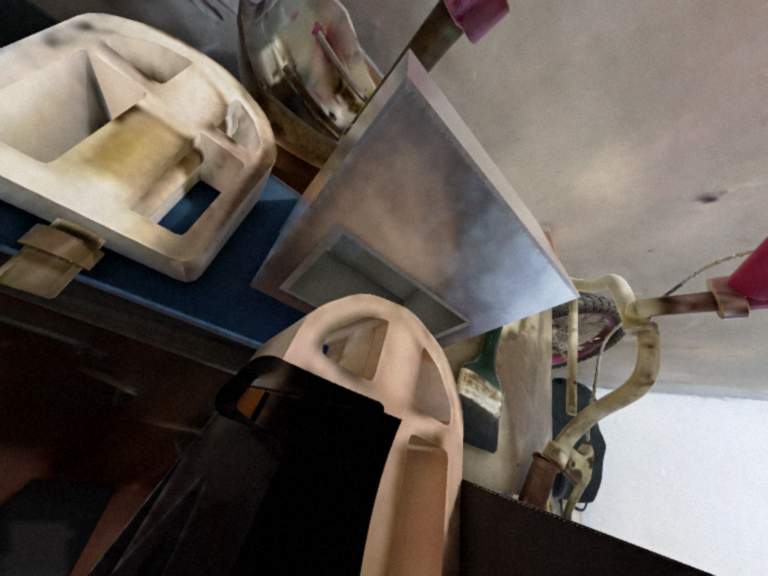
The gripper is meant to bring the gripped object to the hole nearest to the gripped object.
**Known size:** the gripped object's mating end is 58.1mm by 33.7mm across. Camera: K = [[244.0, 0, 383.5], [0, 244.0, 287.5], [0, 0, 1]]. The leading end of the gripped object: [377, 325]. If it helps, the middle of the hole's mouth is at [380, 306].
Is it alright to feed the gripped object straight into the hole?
No. Tilt the gripped object's tail end 9° right, pivoting on its leading end. Then guide it straight in.
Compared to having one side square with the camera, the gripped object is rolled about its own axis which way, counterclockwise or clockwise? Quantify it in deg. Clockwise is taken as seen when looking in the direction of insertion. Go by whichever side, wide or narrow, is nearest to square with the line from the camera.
32° clockwise
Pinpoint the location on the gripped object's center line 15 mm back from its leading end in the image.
[366, 364]
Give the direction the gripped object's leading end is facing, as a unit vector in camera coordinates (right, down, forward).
[0.24, -0.73, 0.64]
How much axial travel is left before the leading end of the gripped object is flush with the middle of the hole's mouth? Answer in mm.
9.3 mm
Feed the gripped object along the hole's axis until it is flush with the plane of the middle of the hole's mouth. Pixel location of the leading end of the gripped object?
[380, 305]
